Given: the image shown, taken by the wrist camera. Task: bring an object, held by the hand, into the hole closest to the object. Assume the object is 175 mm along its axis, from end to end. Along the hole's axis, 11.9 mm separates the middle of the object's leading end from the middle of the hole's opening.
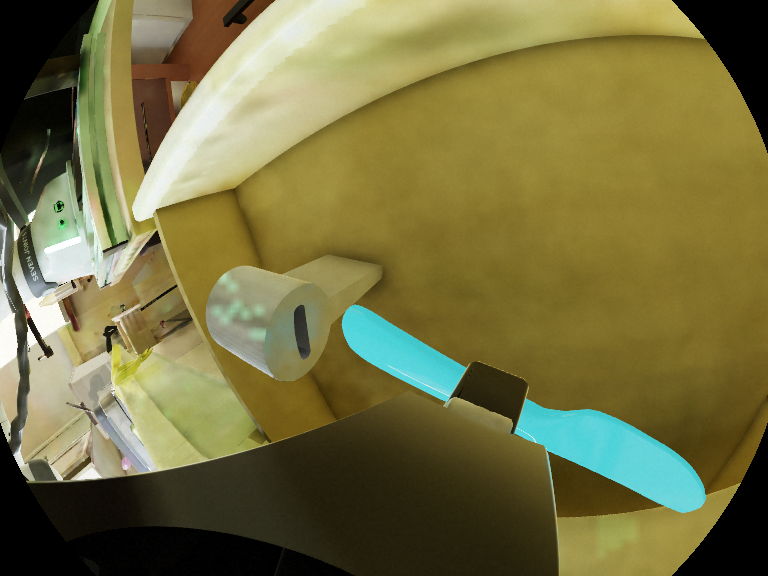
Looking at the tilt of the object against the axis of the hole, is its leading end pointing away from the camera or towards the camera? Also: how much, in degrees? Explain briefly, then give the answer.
If it were straight, the object would be seen about 61° from end-on
It's seen about 50° from end-on
Its rear end leans 61 - 50 = 11° towards the camera, so its leading end points away from the camera
=> away, 11 deg
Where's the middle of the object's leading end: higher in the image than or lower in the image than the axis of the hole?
higher
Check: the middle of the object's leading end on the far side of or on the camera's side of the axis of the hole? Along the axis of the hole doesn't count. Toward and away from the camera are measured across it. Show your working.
Leading end at [345, 323], hole at [301, 334]
Gap along the axis ≈ 11.9 mm
Pushed straight in, it lands at [324, 316]
Its miss has a component of 15.9 px away from the camera
Scale that way ≈ 1.21 px/mm
Offset = 15.9 / 1.21 = 13.1 mm
=> far side
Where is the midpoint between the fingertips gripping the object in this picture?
[489, 397]
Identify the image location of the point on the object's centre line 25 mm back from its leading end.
[384, 346]
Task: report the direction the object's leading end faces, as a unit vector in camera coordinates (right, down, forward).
[-0.74, -0.32, 0.59]
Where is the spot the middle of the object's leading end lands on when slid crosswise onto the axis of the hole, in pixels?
[322, 342]
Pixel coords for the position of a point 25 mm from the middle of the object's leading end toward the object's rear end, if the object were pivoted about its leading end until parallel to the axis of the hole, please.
[393, 338]
